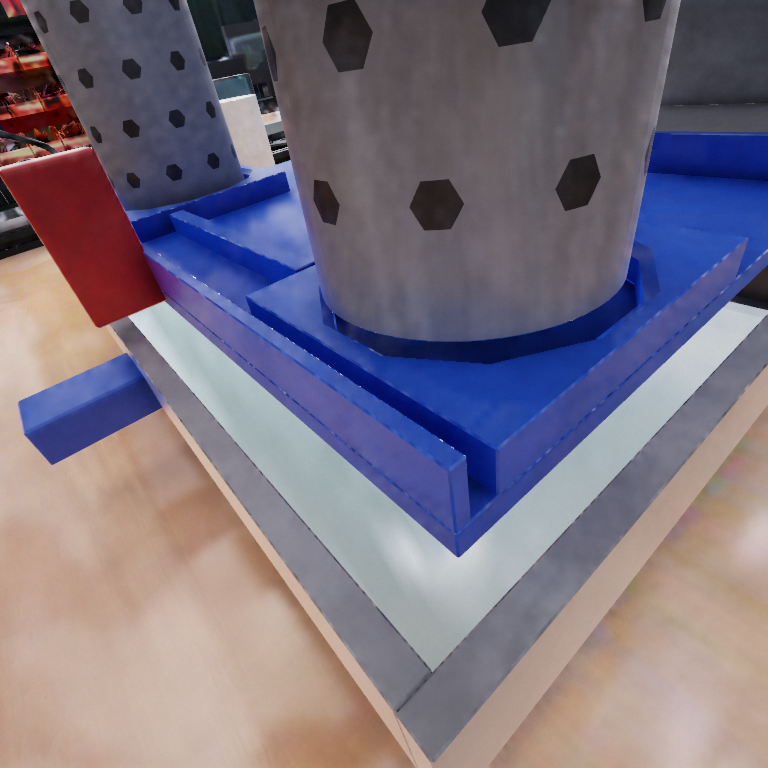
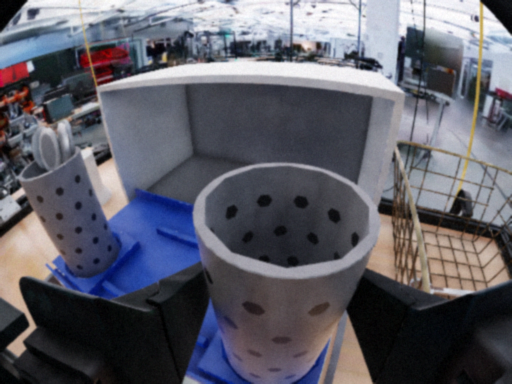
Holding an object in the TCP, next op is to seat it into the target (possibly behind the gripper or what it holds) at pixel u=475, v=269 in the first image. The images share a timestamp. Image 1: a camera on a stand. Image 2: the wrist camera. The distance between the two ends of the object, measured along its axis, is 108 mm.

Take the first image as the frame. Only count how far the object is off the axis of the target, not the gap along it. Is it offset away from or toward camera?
Toward
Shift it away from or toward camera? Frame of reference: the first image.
Away
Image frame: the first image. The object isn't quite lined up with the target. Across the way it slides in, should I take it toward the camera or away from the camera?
away
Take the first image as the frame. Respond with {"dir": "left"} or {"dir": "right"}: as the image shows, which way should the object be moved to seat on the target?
{"dir": "right"}
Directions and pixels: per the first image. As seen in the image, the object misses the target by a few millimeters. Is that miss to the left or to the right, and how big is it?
To the left, 2 mm
